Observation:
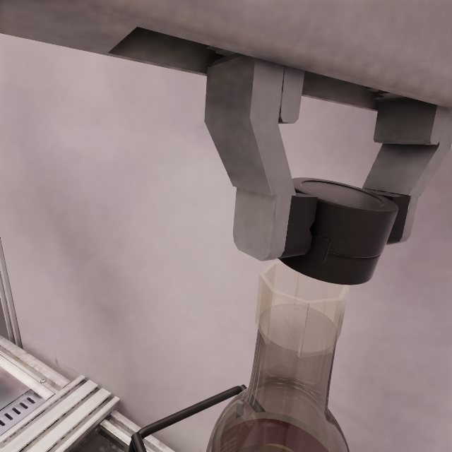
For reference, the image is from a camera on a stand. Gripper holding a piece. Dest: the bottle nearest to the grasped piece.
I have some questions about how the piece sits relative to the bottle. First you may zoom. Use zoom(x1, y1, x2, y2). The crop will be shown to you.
zoom(230, 130, 420, 320)
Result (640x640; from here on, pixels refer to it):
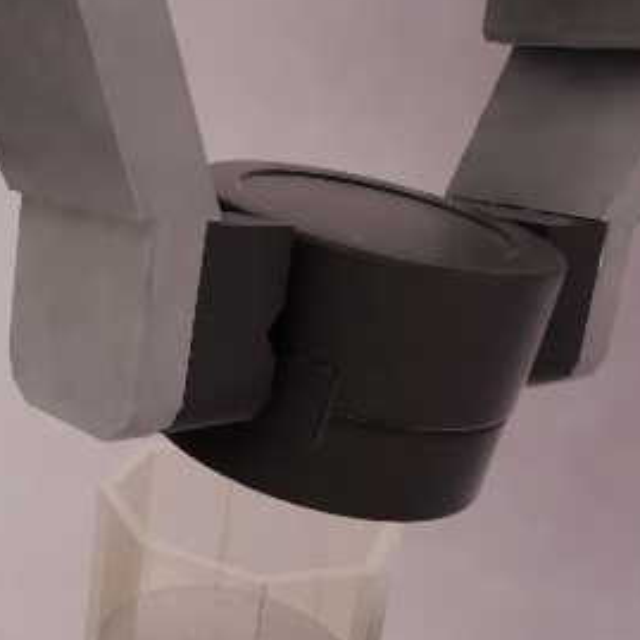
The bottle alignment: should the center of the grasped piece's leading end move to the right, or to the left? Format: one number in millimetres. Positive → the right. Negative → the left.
-4.3
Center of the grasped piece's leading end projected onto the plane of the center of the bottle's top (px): (296, 488)
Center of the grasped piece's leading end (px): (305, 432)
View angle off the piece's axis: 67°
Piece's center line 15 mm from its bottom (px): (348, 291)
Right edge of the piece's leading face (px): (479, 482)
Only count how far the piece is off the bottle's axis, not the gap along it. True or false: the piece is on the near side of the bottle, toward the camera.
False
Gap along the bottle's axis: 6.2 mm
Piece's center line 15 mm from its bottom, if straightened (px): (328, 288)
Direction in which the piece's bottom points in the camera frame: [-0.17, 0.92, 0.36]
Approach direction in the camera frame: [-0.05, 0.94, 0.35]
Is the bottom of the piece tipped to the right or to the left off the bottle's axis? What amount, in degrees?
Left, 7°
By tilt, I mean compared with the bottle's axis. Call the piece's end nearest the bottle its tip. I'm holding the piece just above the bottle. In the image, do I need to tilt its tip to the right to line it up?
Yes
